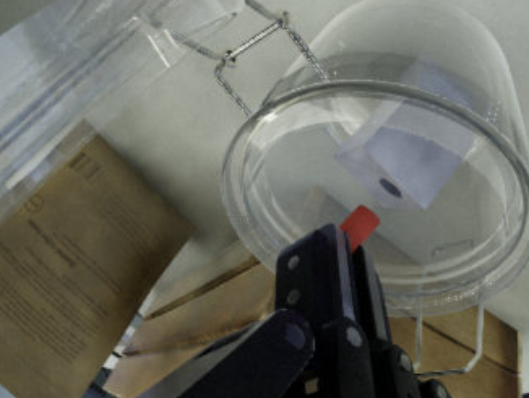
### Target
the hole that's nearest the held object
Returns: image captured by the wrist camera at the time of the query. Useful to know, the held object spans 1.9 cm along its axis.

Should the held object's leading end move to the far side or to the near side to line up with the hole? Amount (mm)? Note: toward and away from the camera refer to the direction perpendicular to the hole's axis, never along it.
Near side, 2.6 mm
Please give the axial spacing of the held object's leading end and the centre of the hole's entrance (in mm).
10.5 mm
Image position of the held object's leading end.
[370, 213]
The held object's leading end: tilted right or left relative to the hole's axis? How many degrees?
0°
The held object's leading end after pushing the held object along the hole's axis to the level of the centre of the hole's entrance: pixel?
[389, 190]
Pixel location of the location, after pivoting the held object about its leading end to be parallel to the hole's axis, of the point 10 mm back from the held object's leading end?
[351, 235]
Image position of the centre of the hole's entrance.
[390, 188]
